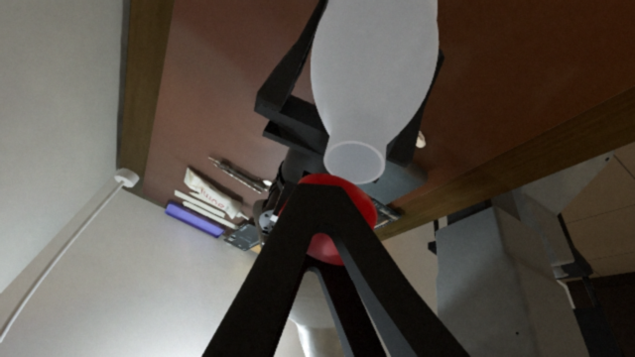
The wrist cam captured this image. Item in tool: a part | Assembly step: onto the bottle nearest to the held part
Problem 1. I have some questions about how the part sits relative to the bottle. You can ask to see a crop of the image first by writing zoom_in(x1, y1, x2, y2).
zoom_in(250, 100, 440, 290)
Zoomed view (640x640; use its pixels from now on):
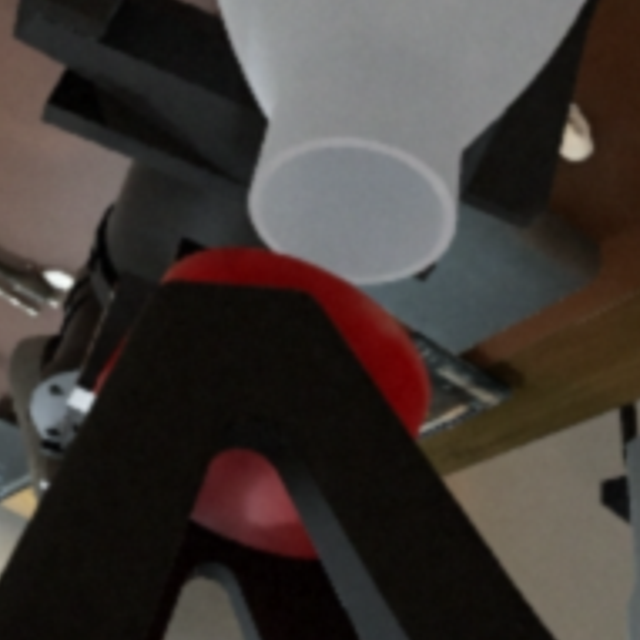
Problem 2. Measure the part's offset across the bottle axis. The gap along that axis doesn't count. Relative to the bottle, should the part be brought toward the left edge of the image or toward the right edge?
It should be brought toward the right edge.
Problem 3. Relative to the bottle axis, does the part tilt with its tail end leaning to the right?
No
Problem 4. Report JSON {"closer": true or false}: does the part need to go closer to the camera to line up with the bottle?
{"closer": true}
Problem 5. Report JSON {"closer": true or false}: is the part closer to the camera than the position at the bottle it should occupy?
{"closer": false}
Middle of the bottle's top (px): x=349, y=217
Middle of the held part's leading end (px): x=288, y=353
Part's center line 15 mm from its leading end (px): x=229, y=467
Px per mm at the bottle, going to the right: 8.4
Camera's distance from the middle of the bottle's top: 11.1 cm
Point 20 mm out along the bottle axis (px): x=324, y=351
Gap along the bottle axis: 20.3 mm
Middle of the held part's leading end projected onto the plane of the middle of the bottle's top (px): x=318, y=218
